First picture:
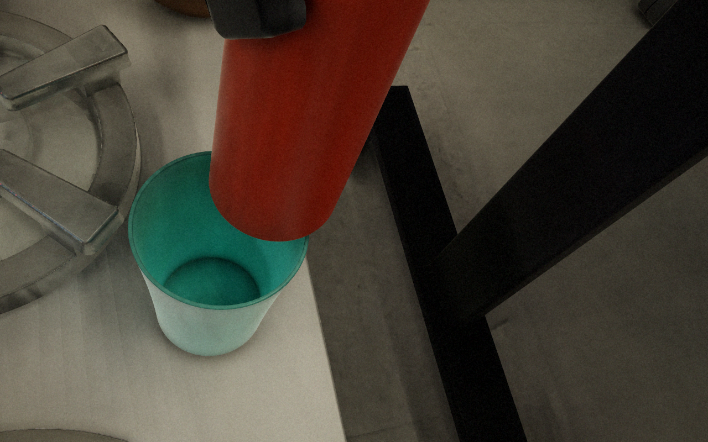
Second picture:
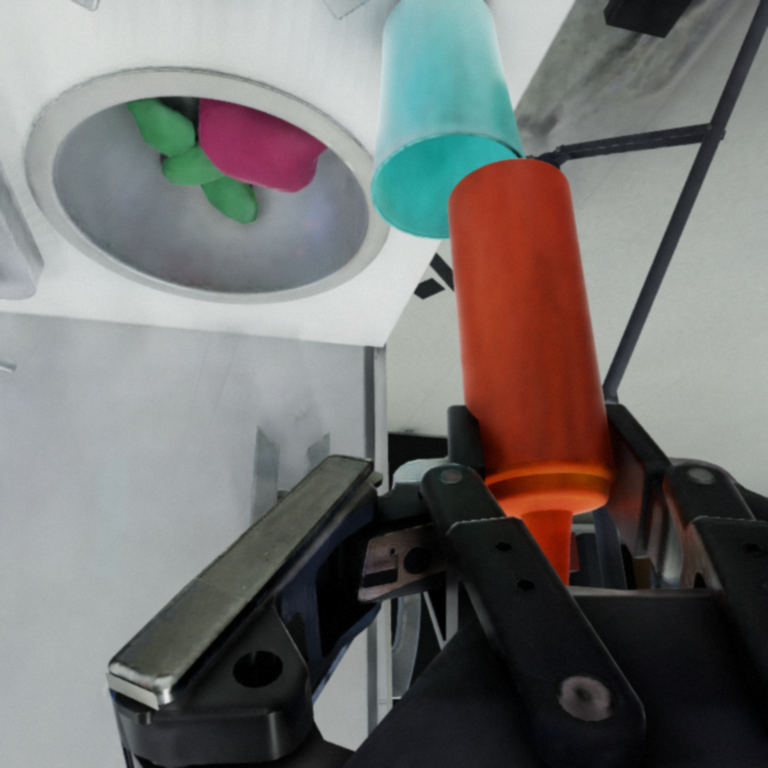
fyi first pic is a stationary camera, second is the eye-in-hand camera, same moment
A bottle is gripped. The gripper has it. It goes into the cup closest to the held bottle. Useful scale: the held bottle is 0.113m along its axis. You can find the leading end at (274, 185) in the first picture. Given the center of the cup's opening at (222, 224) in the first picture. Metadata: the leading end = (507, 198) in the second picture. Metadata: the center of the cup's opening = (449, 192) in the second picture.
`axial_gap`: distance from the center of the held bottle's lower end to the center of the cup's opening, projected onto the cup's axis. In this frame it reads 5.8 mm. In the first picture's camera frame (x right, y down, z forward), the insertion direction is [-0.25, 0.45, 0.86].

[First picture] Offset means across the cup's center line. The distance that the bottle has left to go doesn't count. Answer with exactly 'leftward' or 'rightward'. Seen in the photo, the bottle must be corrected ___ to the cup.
leftward
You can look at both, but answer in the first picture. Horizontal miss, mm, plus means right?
12 mm
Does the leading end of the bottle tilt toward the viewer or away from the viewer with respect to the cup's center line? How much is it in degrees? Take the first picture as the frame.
0°
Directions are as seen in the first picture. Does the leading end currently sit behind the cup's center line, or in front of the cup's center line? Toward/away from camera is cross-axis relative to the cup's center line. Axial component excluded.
Behind
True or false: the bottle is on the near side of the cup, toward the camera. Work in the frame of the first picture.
False
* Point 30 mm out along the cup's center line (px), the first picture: (230, 166)
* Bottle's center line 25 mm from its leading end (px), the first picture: (289, 134)
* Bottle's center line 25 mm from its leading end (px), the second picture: (516, 270)
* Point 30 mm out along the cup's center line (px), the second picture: (455, 276)
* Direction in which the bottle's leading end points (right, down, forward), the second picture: [-0.02, -0.92, 0.39]
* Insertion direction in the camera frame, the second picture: [-0.02, -0.92, 0.39]
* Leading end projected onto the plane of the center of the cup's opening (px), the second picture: (505, 183)
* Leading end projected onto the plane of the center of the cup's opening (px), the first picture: (271, 195)
